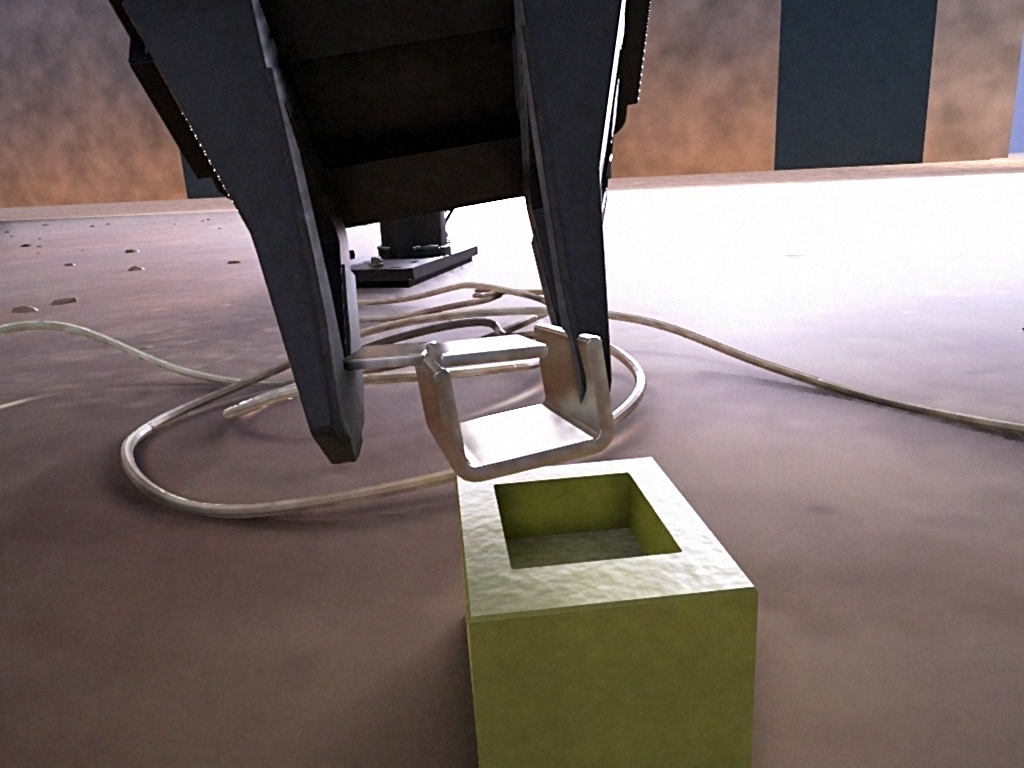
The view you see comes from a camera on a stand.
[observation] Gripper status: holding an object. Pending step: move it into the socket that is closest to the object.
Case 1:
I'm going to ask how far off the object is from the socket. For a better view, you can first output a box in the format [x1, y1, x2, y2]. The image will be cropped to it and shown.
[350, 210, 850, 710]
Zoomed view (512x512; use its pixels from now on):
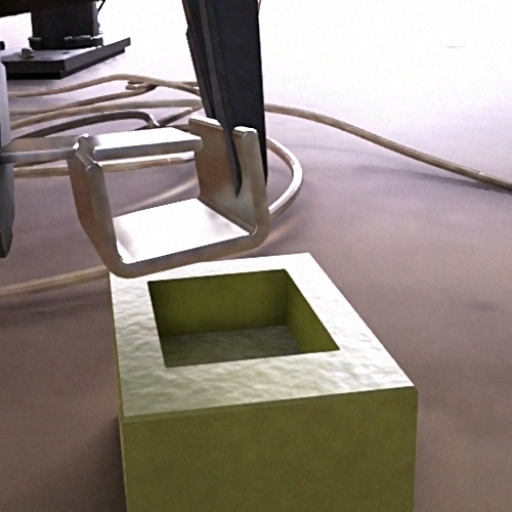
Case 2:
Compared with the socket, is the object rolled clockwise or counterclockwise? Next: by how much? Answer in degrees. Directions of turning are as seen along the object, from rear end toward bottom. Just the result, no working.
8° counterclockwise
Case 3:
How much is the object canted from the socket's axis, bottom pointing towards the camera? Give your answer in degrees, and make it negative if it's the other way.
5
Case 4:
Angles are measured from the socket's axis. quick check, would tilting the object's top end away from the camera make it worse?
yes
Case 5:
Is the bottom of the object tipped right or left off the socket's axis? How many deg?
7° right
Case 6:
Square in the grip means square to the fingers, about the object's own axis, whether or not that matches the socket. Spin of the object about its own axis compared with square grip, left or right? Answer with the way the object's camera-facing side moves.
Right
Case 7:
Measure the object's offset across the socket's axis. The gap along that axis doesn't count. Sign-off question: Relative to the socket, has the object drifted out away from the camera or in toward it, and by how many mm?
Out away from the camera, 0.6 mm
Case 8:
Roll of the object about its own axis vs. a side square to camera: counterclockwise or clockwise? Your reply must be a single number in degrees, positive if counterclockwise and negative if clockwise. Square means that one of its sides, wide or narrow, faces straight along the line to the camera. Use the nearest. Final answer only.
11
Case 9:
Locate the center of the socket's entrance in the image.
(233, 311)
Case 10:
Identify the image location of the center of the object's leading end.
(169, 241)
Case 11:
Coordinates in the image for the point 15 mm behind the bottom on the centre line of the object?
(153, 154)
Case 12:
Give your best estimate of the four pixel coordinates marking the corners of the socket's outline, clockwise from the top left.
(146, 280), (285, 268), (341, 350), (165, 368)
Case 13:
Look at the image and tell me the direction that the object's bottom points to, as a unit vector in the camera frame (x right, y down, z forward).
[0.18, 0.97, 0.18]
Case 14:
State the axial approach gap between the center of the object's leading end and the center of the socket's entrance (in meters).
0.0131
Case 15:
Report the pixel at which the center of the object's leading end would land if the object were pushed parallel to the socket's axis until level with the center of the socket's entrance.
(172, 312)
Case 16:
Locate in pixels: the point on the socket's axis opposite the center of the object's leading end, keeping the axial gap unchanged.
(231, 240)
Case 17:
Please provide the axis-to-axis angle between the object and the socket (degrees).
9
